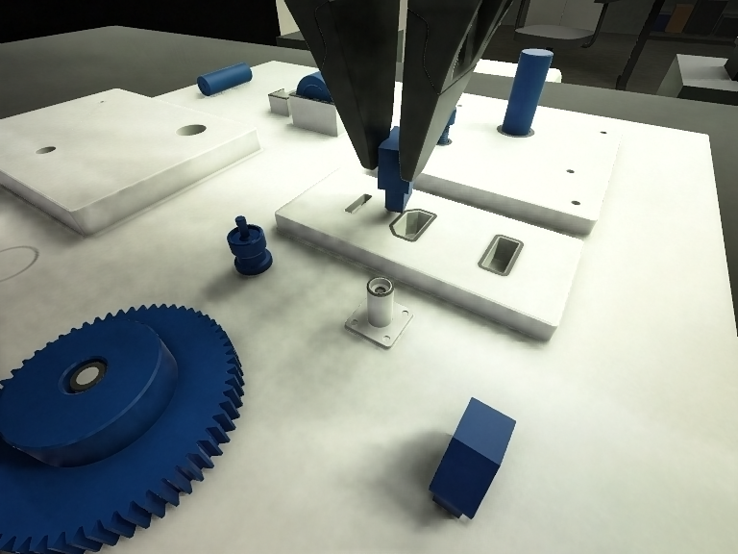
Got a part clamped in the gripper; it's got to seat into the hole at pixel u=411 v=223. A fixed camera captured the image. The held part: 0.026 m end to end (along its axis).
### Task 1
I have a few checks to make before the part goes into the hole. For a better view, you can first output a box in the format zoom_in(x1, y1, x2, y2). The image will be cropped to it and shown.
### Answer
zoom_in(330, 150, 440, 260)
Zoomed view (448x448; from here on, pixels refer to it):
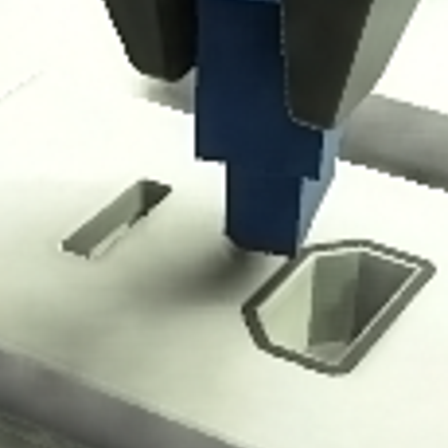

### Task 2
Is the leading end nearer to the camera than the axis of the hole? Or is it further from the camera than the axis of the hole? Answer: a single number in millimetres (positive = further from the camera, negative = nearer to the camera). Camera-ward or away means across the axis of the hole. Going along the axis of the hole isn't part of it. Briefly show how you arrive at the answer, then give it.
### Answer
Leading end at (278, 208), hole at (333, 299)
Gap along the axis ≈ 5.5 mm
Pushed straight in, it lands at (276, 254)
Its miss has a component of 41.6 px further from the camera
Scale that way ≈ 5.6 px/mm
Offset = 41.6 / 5.6 = 7.4 mm
=> 7.4

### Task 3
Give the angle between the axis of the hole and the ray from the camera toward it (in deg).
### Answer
55°

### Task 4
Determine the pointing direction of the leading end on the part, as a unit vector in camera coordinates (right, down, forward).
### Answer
[0.00, 0.72, 0.70]

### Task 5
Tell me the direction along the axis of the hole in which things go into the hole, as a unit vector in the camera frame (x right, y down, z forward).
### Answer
[0.01, 0.72, 0.70]

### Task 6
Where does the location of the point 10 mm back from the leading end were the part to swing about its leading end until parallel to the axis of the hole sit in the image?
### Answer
(283, 118)

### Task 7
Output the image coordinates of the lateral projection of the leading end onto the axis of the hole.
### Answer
(337, 252)
